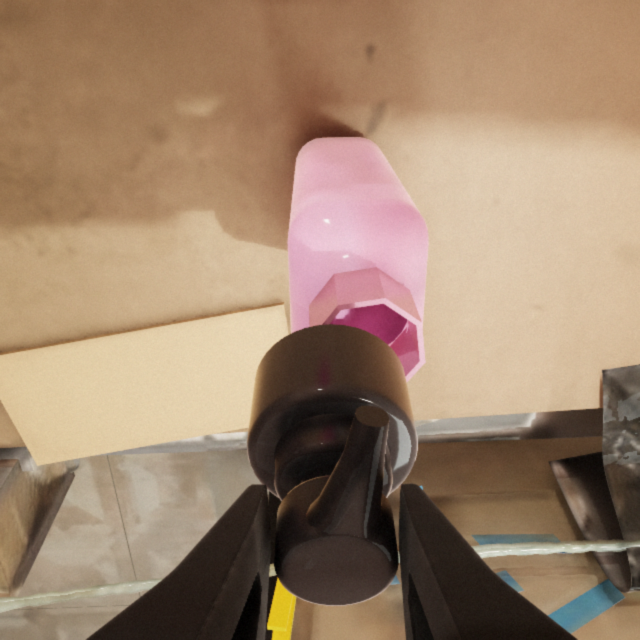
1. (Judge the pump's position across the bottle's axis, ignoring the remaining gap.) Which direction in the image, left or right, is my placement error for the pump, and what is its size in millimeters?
Left, 10.2 mm
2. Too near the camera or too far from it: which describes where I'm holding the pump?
Too far from it.
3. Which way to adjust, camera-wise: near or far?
Near.
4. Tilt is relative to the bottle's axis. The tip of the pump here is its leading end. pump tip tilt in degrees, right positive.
2
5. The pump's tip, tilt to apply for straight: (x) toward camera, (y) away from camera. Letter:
y
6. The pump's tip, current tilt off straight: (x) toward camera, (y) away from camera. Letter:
x
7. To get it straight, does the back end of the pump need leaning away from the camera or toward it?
Toward the camera
